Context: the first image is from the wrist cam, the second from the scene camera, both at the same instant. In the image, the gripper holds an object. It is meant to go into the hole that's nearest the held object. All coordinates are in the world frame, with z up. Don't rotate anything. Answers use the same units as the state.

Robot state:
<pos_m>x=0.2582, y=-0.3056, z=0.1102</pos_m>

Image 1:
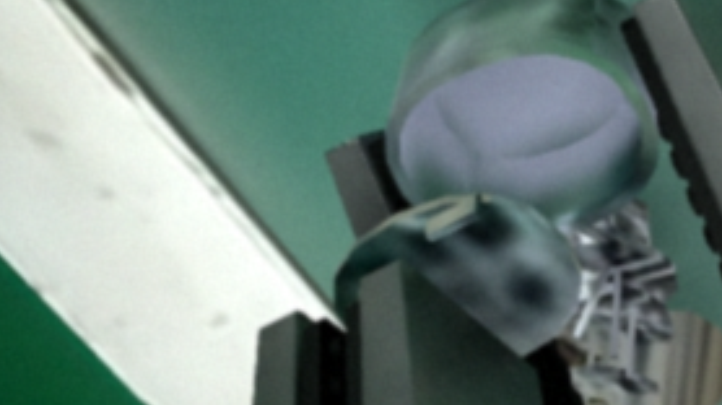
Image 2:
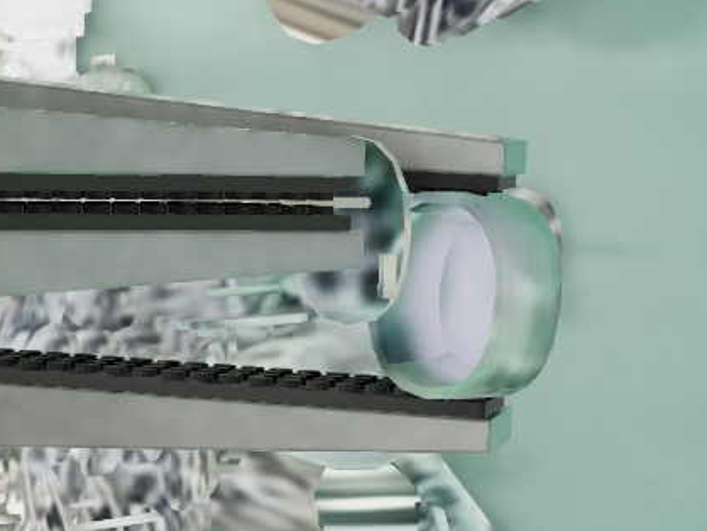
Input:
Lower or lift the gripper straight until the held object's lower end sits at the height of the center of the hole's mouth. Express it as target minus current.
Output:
x=0.0000, y=0.0000, z=-0.0125
